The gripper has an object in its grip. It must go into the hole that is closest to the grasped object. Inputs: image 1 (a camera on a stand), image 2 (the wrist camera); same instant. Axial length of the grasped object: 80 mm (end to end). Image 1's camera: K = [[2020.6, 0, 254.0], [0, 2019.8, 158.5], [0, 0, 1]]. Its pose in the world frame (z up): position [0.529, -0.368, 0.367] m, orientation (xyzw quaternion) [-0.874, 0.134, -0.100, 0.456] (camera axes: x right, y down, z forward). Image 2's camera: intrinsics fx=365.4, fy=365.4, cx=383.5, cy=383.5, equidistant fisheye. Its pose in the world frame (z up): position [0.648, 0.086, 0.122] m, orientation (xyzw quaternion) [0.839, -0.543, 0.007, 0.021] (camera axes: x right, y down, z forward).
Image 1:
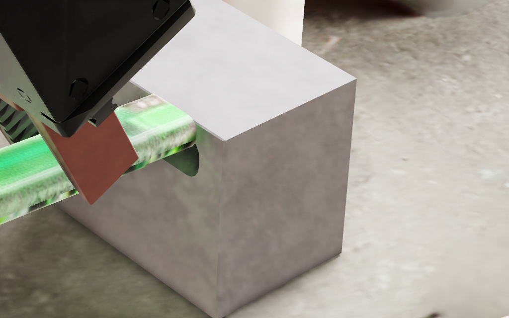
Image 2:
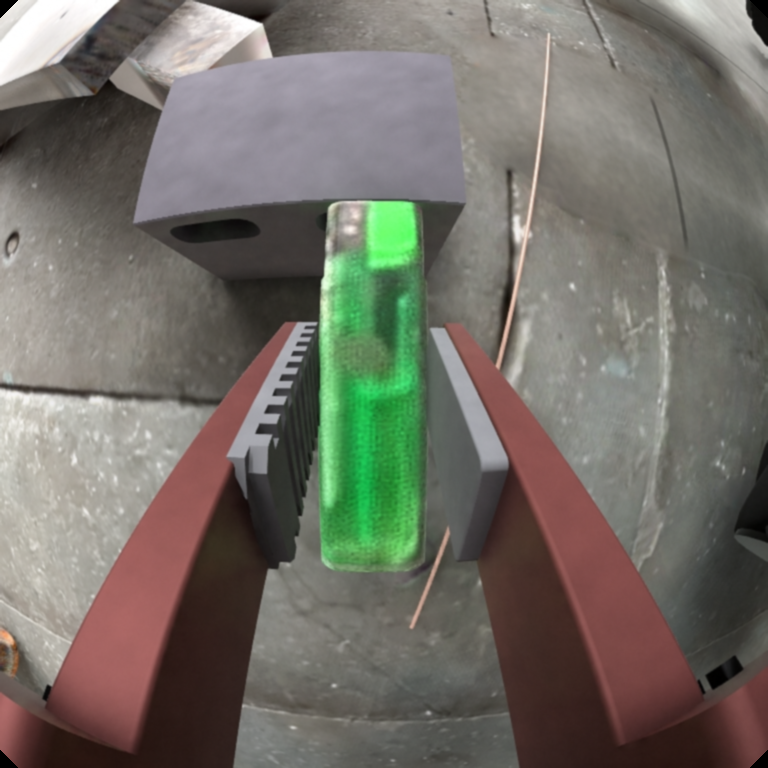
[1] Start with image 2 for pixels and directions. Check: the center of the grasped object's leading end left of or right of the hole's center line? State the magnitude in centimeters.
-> right, 0.20 cm
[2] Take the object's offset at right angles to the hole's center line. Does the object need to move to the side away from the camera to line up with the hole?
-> Yes
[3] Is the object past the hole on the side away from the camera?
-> No
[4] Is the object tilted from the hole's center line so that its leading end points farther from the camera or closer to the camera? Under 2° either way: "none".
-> farther
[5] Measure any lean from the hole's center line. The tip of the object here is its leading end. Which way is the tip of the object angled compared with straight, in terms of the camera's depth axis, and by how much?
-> Away from the camera, 4°
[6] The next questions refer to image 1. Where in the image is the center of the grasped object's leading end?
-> (171, 120)
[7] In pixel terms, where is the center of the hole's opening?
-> (169, 143)
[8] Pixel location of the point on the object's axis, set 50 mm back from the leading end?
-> (35, 172)
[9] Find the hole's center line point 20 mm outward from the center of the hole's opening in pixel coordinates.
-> (117, 167)
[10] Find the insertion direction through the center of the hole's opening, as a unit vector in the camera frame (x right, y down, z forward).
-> [0.73, -0.35, 0.58]
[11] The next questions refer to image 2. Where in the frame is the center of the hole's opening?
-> (366, 222)
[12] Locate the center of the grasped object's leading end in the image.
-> (374, 212)
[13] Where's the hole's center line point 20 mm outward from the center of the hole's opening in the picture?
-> (365, 296)
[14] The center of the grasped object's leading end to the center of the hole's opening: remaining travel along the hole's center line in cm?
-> 0.15 cm
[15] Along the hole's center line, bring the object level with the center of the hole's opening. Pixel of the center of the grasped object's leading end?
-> (374, 206)
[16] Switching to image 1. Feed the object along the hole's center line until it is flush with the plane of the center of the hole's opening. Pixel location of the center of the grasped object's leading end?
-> (175, 118)
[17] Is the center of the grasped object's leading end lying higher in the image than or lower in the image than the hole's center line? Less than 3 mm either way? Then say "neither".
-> higher
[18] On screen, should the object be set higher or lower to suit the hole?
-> lower
